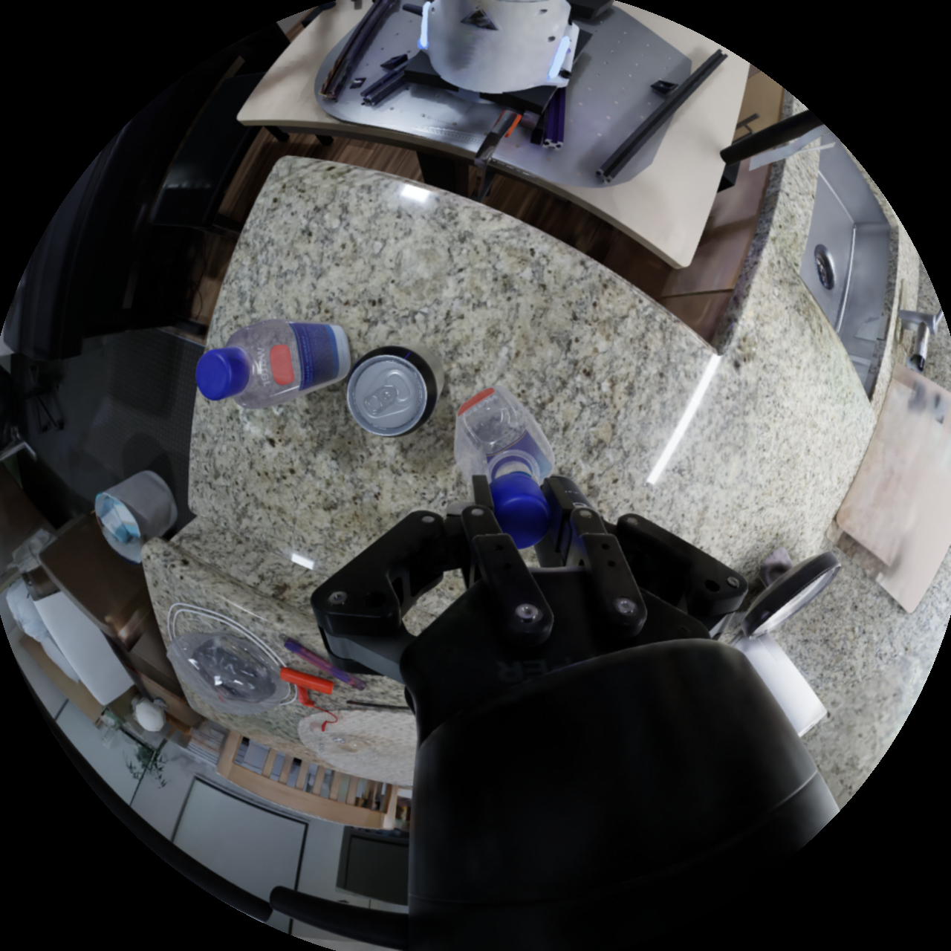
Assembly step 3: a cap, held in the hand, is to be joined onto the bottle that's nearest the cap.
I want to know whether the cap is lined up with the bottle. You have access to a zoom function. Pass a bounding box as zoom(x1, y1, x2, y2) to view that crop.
zoom(470, 450, 580, 560)
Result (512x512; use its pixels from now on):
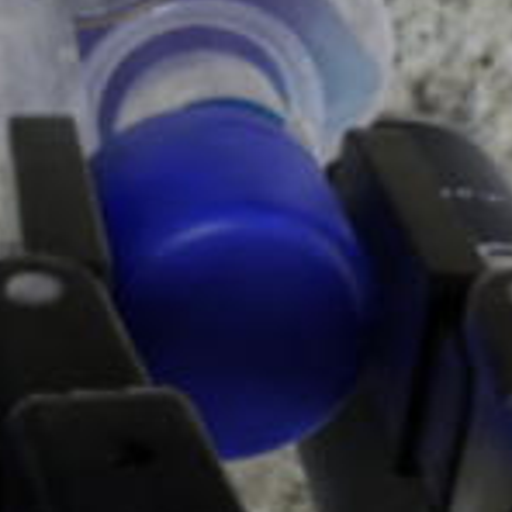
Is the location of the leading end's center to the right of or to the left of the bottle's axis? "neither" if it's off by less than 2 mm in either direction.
left
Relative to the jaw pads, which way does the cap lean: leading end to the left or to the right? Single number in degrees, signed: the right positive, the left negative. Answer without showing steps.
-1
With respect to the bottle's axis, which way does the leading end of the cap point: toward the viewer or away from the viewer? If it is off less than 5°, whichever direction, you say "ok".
ok
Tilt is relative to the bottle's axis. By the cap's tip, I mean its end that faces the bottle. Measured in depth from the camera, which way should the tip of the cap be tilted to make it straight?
Away from the camera
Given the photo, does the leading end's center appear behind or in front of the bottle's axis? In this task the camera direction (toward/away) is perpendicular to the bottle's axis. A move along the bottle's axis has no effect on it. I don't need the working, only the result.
in front
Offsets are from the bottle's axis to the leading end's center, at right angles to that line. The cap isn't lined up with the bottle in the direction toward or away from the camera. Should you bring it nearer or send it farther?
Farther
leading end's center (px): [196, 233]
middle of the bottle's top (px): [218, 183]
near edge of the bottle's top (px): [187, 87]
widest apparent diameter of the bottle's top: 217 px
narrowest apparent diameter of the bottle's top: 193 px
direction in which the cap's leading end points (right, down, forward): [-0.06, -0.41, 0.91]
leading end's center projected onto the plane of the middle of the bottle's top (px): [180, 182]
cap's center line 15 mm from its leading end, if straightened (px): [216, 300]
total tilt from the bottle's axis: 2°
